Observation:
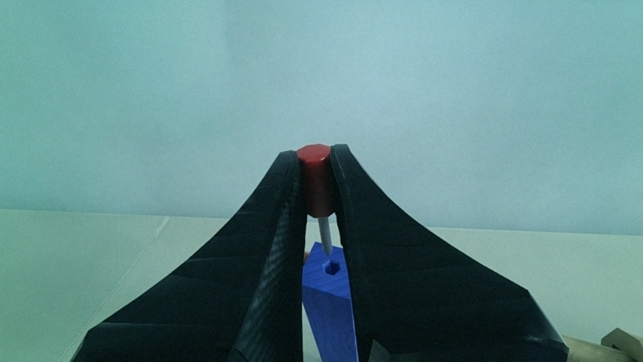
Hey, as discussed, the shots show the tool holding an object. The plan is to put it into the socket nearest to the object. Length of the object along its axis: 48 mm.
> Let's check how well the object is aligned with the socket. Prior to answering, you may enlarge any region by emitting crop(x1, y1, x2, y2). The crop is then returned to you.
crop(280, 180, 400, 300)
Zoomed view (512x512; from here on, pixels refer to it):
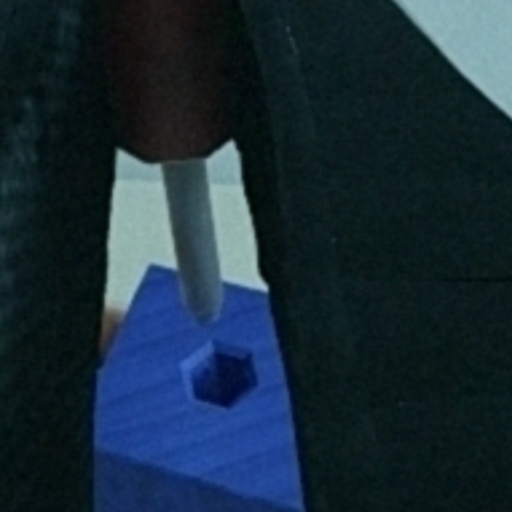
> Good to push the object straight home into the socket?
Not yet. Swing the object's back end 9.3° nearer to the camera, pivoting on its bottom. Move the object 3.5 mm nearer to the camera. Then slide it straight in.
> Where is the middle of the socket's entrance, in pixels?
[219, 374]
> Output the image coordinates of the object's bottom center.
[206, 318]
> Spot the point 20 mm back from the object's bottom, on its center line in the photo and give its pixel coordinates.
[182, 159]
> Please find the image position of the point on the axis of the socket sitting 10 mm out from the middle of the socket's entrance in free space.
[210, 315]
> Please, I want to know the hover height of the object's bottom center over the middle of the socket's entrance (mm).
4.8 mm
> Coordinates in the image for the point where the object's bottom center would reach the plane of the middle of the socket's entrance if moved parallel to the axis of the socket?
[210, 345]
